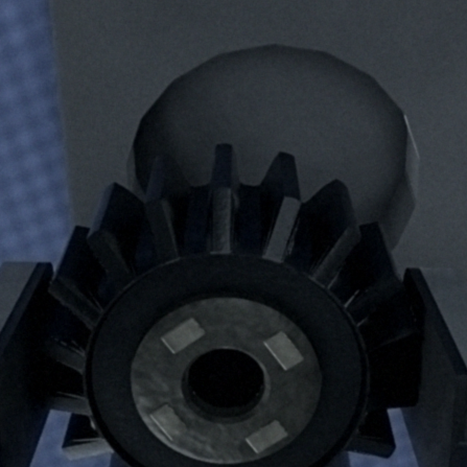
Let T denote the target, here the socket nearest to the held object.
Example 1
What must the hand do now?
Tilt the held object's back end 6.8 deg further from the camera, pivoting on its leading end. Move the held object 8.1 mm to the right and 1.6 mm nearer to the camera. Then slide it straight in.
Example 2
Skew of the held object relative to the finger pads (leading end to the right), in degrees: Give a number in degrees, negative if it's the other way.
+0.1
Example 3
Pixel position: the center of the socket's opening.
(272, 183)
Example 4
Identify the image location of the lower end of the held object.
(227, 307)
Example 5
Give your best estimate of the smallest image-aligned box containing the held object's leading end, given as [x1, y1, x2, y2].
[57, 141, 400, 454]
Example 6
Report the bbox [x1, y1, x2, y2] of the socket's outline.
[127, 44, 418, 307]
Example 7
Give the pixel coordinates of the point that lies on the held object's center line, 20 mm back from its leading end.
(225, 375)
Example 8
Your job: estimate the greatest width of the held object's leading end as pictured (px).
343 px
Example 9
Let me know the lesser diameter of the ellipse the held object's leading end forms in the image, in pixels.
310 px
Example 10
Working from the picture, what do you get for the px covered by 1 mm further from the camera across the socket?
4.9
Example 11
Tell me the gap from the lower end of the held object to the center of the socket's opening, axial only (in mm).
37.1 mm
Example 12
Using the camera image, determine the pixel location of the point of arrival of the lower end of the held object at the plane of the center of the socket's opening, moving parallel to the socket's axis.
(228, 193)
